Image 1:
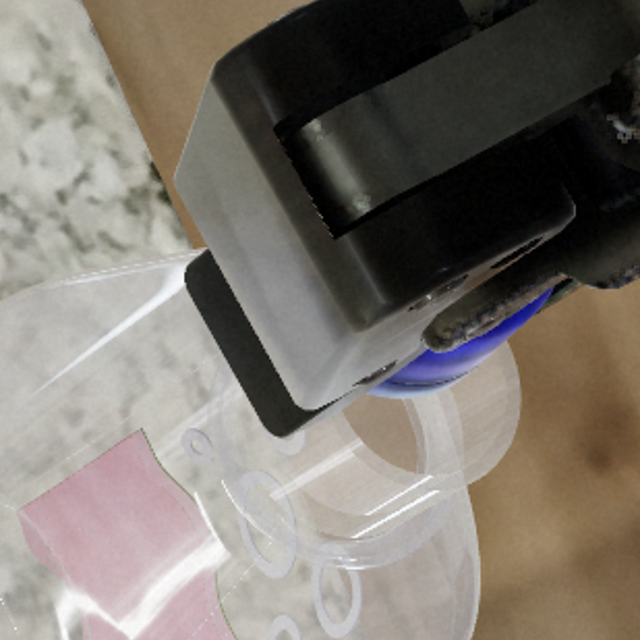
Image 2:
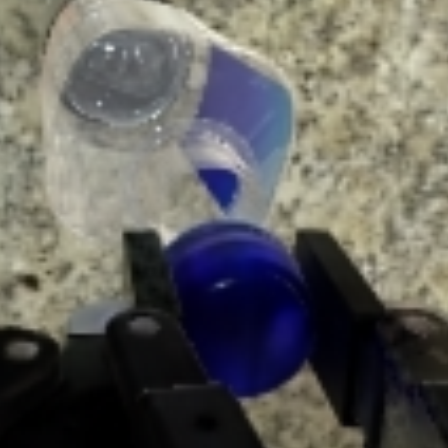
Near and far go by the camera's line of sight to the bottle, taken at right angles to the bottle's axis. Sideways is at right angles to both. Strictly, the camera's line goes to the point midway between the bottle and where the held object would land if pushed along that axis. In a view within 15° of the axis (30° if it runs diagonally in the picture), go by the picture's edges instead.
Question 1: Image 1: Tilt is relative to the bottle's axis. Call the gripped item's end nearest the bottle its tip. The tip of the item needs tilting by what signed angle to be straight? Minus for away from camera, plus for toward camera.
-2.7°
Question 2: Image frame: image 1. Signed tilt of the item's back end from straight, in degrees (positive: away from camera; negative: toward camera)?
+2.7°
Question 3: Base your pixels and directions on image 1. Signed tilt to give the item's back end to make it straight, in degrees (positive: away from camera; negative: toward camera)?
-2.7°
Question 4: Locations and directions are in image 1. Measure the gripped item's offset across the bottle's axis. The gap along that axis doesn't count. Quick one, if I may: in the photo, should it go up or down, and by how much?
Down, 12.9 mm
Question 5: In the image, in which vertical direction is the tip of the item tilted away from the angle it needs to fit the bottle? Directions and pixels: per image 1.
Down
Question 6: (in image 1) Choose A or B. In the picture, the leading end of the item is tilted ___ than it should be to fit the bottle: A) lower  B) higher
A
